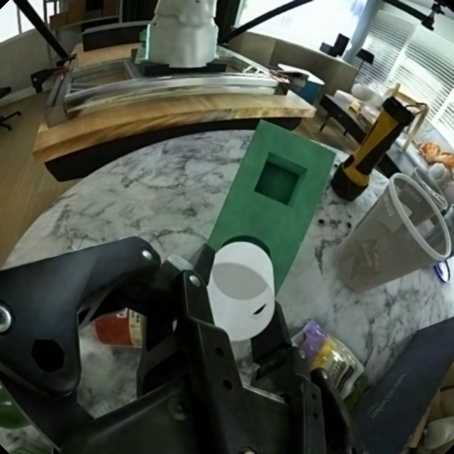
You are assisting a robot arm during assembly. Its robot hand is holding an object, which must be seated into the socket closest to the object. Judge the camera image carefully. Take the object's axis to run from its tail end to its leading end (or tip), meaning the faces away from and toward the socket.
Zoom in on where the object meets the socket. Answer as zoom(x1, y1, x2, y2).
zoom(180, 200, 300, 320)
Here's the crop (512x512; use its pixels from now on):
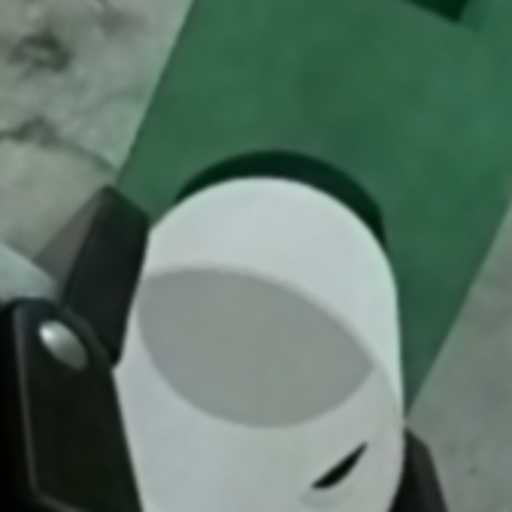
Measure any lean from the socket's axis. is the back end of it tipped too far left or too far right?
left
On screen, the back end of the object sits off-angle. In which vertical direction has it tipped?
Down
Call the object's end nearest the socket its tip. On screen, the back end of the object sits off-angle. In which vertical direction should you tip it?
Up
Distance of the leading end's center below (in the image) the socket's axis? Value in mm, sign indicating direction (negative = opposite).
+1.8
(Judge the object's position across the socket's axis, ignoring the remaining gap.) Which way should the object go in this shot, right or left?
It should go right.
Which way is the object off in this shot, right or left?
It's off to the left.
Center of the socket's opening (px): (269, 281)
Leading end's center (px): (262, 308)
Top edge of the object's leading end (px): (262, 175)
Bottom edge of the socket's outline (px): (267, 403)
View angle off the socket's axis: 14 deg
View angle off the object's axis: 21 deg
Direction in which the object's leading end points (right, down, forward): [0.19, -0.14, 0.97]
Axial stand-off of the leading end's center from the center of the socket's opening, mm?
Unclear from nearly end-on: roughly 6 to 24 mm. A look from the side would help.
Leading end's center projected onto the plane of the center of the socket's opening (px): (264, 290)
